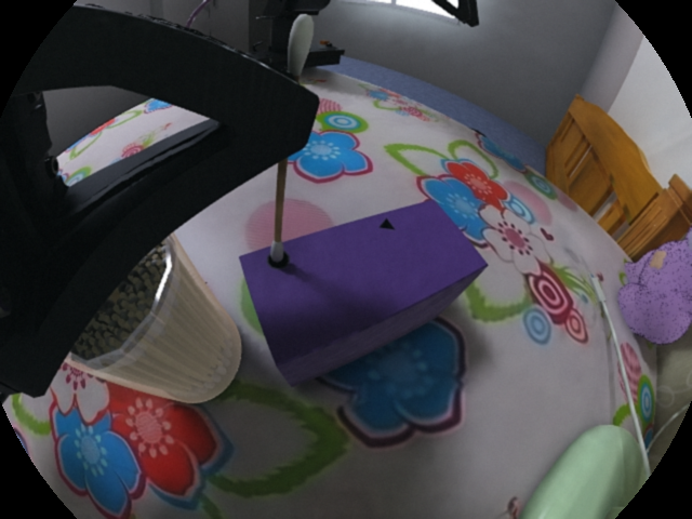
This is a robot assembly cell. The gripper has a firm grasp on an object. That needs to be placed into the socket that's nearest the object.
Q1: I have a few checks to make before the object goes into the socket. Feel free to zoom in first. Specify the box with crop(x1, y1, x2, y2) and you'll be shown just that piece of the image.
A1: crop(230, 160, 340, 270)
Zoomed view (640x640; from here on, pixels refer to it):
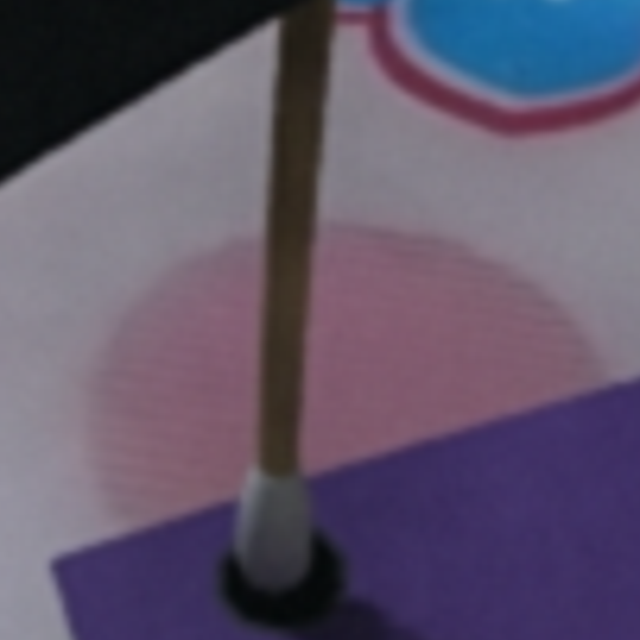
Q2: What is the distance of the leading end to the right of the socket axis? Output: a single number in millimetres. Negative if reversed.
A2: -0.5
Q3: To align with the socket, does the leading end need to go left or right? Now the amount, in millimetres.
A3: 0.5 mm right
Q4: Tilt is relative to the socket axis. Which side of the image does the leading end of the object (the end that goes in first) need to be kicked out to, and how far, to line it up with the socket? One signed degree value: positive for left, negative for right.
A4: -7°
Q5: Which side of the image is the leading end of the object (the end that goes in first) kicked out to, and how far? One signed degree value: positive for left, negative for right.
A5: 7°
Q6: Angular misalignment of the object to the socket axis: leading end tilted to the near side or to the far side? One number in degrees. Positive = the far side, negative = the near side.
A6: -3
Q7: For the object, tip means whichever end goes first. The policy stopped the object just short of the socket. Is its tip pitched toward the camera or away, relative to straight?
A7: Its tip is pitched toward the camera.
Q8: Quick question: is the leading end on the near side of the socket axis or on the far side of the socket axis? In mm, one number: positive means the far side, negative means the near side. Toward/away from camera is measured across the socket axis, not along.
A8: -0.6
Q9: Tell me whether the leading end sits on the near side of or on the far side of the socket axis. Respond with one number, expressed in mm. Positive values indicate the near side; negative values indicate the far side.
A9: 0.6
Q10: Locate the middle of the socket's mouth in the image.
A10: (281, 576)
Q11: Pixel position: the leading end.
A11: (273, 582)
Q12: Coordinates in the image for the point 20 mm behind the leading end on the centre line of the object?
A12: (284, 304)
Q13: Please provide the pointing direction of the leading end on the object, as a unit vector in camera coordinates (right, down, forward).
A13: [-0.22, 0.62, 0.75]
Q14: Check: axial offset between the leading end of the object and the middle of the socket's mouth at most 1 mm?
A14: Yes
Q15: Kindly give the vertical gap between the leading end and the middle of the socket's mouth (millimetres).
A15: 0.5
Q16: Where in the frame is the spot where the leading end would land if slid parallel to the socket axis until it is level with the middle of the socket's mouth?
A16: (274, 587)
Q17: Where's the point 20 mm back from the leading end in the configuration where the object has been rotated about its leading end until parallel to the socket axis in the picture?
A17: (232, 324)
